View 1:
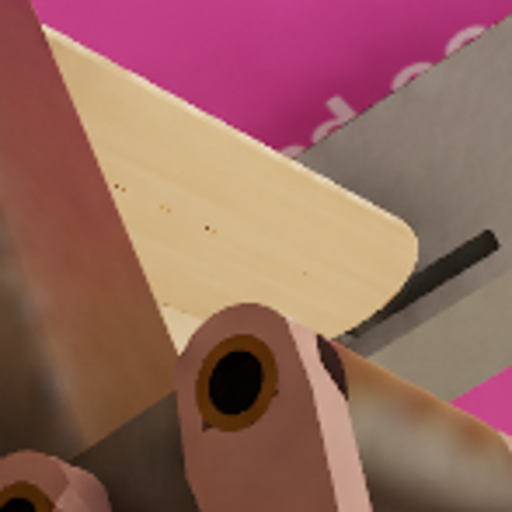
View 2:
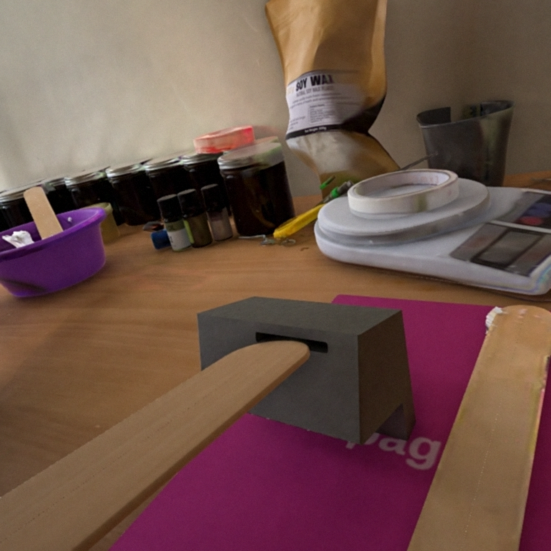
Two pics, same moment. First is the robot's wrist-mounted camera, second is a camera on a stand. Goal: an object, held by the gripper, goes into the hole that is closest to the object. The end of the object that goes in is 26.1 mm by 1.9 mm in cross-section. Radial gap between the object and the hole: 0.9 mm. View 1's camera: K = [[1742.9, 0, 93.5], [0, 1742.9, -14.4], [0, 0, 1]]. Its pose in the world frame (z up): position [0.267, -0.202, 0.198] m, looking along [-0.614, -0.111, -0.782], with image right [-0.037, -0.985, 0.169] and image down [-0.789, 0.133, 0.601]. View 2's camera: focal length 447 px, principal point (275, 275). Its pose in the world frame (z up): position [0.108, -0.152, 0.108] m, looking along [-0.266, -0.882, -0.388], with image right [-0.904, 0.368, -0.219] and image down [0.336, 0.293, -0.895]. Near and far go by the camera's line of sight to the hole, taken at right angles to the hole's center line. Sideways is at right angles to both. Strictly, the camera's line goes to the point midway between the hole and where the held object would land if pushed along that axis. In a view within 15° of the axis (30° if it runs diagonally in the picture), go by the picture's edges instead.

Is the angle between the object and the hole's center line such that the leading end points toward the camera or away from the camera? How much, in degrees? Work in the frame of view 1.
Toward, 6°
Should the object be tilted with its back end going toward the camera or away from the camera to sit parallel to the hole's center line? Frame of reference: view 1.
Toward
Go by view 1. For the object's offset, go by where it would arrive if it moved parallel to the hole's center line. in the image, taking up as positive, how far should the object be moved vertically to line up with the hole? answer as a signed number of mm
+5.0 mm
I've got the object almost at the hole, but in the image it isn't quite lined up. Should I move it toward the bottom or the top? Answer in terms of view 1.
top
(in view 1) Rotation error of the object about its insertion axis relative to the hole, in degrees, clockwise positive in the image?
-7
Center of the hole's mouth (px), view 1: (416, 287)
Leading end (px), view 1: (378, 304)
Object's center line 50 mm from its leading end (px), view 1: (181, 210)
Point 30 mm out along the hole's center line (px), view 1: (334, 236)
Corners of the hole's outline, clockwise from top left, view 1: (333, 325), (490, 227), (502, 247), (343, 345)
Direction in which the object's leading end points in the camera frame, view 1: [0.60, 0.36, 0.72]
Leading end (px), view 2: (285, 342)
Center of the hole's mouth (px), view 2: (289, 342)
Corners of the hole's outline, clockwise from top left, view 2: (255, 331), (327, 342), (328, 353), (255, 341)
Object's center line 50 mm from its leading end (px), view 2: (169, 425)
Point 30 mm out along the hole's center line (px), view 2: (228, 371)
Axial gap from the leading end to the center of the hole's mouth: 8.6 mm
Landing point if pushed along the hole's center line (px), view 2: (300, 335)
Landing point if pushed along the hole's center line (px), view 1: (400, 317)
